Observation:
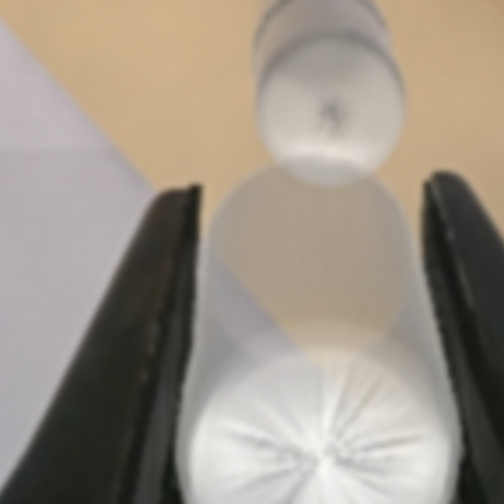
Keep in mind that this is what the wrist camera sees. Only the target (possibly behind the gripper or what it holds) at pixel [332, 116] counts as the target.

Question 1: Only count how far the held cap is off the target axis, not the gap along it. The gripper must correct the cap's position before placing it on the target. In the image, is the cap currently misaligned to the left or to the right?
To the left
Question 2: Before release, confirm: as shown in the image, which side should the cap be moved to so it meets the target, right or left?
Right
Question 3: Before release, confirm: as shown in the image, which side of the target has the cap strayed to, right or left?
Left
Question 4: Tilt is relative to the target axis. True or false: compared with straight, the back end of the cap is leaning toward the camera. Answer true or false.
false
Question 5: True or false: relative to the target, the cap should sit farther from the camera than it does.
False
